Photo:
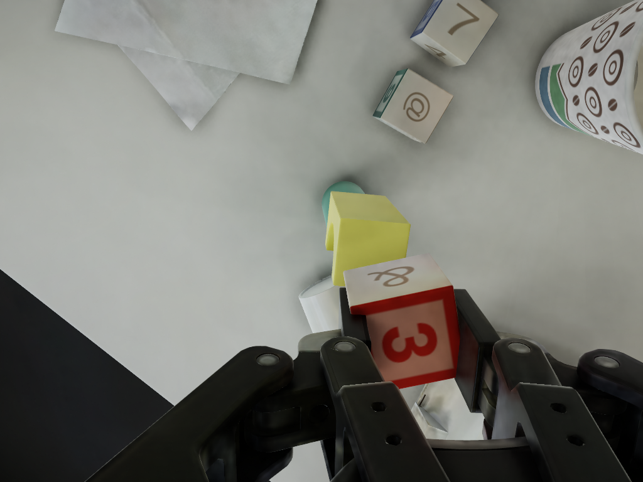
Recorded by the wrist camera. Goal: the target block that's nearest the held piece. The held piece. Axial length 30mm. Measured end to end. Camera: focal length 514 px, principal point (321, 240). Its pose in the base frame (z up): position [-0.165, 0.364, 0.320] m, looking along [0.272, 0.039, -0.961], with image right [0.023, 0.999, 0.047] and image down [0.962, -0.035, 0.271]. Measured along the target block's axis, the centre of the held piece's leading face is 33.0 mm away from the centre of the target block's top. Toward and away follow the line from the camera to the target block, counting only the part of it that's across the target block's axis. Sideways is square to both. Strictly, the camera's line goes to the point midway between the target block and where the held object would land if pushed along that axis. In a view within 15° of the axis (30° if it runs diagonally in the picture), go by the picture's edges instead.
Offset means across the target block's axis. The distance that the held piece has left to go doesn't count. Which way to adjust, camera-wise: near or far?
Near.
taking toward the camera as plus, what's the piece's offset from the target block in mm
-7 mm
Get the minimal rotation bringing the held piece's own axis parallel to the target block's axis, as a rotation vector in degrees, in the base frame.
[-1, -1, 0]
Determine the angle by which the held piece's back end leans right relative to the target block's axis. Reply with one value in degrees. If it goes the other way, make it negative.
-2
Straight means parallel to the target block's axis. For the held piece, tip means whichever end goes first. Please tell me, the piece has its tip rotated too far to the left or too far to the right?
Too far to the right.
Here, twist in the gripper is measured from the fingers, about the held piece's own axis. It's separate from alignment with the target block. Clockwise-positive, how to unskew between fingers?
+13°
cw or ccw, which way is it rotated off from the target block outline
ccw
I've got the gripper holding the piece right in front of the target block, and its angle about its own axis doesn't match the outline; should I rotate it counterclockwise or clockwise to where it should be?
Rotate it 18° clockwise.
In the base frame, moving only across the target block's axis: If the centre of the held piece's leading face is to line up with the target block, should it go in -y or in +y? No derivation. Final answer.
-y
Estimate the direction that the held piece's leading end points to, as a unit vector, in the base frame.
[-0.02, 0.02, -1.00]
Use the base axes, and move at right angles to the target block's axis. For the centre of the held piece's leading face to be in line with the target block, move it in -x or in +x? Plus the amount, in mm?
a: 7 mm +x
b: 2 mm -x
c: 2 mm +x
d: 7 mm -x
d
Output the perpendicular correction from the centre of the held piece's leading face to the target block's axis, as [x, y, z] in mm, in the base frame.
[-6.6, -3.1, 0.0]
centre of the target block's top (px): (371, 255)
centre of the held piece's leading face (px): (393, 301)
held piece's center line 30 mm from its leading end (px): (409, 342)
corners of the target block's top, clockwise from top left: (340, 217), (411, 223), (401, 291), (332, 285)
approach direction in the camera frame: [-0.05, -0.27, 0.96]
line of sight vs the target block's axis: 19°
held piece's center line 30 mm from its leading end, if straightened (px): (412, 340)
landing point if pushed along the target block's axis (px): (379, 270)
